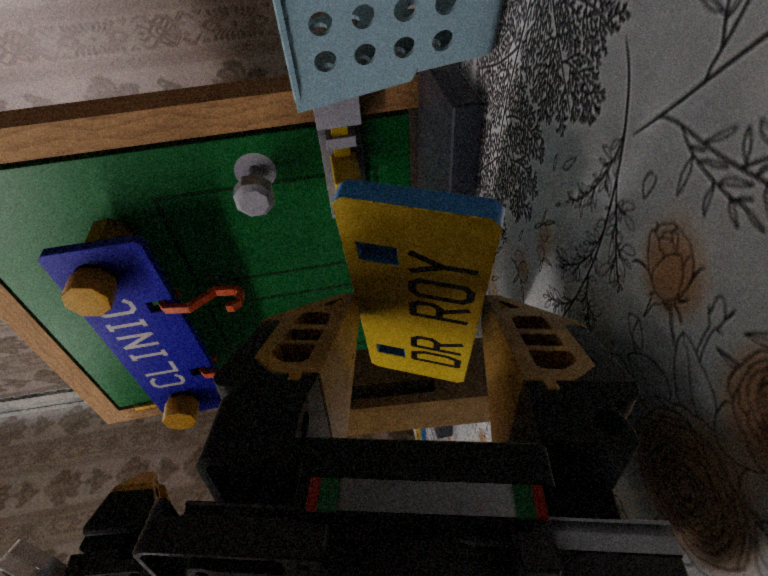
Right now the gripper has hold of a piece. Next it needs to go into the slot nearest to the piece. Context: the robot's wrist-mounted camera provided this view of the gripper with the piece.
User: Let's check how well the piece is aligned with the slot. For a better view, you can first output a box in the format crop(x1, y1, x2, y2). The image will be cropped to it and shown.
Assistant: crop(250, 80, 670, 500)
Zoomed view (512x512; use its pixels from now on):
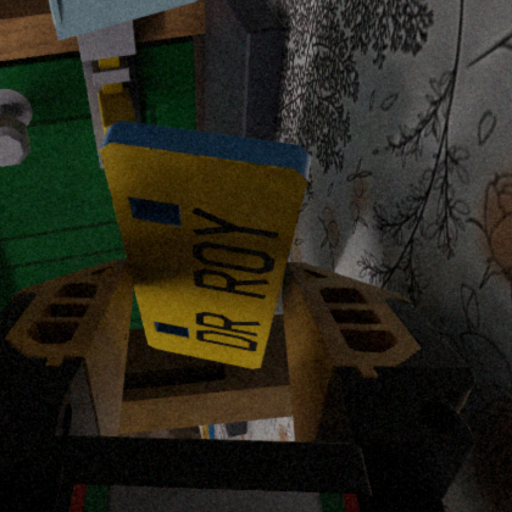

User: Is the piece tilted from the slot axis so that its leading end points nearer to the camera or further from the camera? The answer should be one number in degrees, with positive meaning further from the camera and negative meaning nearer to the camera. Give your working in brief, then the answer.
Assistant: If it were straight, the piece would be seen about 32° from end-on
It's seen about 20° from end-on
Its tail end leans 32 - 20 = 12° nearer to the camera, so its leading end points further from the camera
Answer: +12

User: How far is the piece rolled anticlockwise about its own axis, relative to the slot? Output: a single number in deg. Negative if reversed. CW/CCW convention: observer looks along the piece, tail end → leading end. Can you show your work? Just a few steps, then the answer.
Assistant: Across its leading end, its midline runs from (154, 340) to (257, 361)
Matched to the slot, that would run from (152, 356) to (257, 344)
So it's rolled about 19° clockwise
Answer: -19

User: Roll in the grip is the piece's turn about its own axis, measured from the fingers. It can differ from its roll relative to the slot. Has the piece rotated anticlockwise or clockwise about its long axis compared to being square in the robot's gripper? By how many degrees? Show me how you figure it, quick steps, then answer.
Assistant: Across its leading end, its midline runs from (154, 340) to (257, 361)
Square in the fingers, that would run from (152, 349) to (258, 351)
So it's rolled about 11° clockwise
Answer: Clockwise, 11°

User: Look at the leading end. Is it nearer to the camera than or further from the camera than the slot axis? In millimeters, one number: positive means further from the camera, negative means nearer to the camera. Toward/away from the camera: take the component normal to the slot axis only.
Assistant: -2.3

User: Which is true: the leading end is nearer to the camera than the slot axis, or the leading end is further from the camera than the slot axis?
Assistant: Nearer

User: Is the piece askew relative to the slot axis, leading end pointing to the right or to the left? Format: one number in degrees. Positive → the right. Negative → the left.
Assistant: +1

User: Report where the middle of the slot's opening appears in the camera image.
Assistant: (172, 376)

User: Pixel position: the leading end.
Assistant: (205, 350)

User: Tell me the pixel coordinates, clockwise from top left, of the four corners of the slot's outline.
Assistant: (119, 374), (223, 363), (226, 379), (119, 390)

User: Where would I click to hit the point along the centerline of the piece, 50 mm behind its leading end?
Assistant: (204, 296)

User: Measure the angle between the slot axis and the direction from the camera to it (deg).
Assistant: 30°

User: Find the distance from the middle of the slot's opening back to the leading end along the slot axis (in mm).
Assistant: 24.1 mm

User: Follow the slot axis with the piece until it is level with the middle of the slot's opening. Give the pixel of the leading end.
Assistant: (205, 380)

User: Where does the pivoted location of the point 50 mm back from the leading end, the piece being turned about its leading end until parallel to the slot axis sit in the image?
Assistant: (205, 270)

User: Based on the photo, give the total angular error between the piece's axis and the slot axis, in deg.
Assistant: 12°
